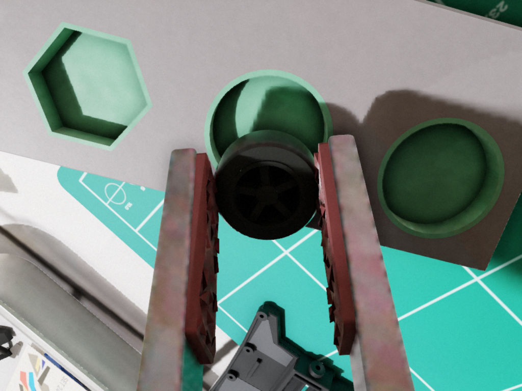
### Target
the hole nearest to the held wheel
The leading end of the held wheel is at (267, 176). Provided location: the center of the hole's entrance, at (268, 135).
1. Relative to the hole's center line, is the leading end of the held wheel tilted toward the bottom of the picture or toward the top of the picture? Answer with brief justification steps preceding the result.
Leading end at (267, 176)
10 mm back along its center line: (267, 193)
If it were straight, that would be at (267, 188)
The difference has a component of 5.0 px toward the bottom of the picture
At about 4.24 px/mm, that's 5.0 / 4.24 = 1.2 mm
Its rear end leans asin(1.2 / 10) = 7° that way, so its leading end points toward the top of the picture
=> Up

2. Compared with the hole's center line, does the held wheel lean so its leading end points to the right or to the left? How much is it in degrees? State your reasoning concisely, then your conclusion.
Leading end at (267, 176)
10 mm back along its center line: (267, 193)
If it were straight, that would be at (267, 188)
The difference has a component of 0.2 px to the left
At about 4.45 px/mm, that's 0.2 / 4.45 = 0.0 mm
Its rear end leans asin(0.0 / 10) = 0° that way
=> 0°

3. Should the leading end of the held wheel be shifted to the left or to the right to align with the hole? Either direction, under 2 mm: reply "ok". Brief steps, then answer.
Leading end at (267, 176), hole at (268, 135)
Gap along the axis ≈ 3.0 mm
Pushed straight in, it lands at (267, 173)
Its miss has a component of 0.6 px to the left
Scale that way ≈ 4.05 px/mm
Offset = 0.6 / 4.05 = 0.1 mm
=> ok

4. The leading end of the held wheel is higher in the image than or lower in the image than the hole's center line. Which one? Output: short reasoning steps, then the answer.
Leading end at (267, 176), hole at (268, 135)
Gap along the axis ≈ 3.0 mm
Pushed straight in, it lands at (267, 173)
Its miss has a component of 37.2 px toward the bottom of the picture
Scale that way ≈ 3.95 px/mm
Offset = 37.2 / 3.95 = 9.4 mm
=> Lower
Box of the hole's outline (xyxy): [209, 75, 327, 191]
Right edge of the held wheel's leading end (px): (317, 176)
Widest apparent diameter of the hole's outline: 118 px
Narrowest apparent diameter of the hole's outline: 116 px
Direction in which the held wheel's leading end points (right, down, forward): [0.02, -0.42, 0.91]
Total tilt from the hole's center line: 7°
